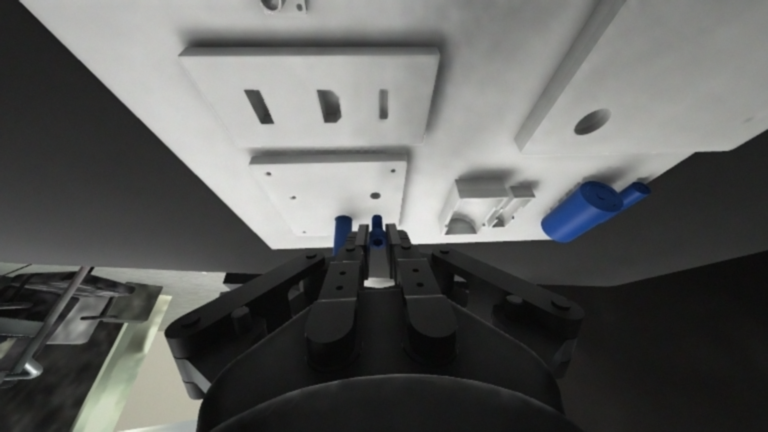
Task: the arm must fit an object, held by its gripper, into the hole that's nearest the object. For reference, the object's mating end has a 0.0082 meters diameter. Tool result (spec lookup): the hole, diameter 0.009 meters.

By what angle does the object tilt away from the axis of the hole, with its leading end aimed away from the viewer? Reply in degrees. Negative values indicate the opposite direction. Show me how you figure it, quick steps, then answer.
Leading end at (376, 218)
20 mm back along its center line: (377, 234)
If it were straight, that would be at (377, 241)
The difference has a component of 4.7 px toward the viewer
At about 0.61 px/mm, that's 4.7 / 0.61 = 7.7 mm
Its back end leans asin(7.7 / 20) = 23° that way, so its leading end points away from the viewer
So: 23
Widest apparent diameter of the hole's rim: 11 px
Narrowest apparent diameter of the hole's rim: 6 px
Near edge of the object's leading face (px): (376, 214)
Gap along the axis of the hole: 22.3 mm
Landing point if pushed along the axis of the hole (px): (376, 195)
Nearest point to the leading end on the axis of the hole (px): (376, 218)
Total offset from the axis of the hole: 0.5 mm
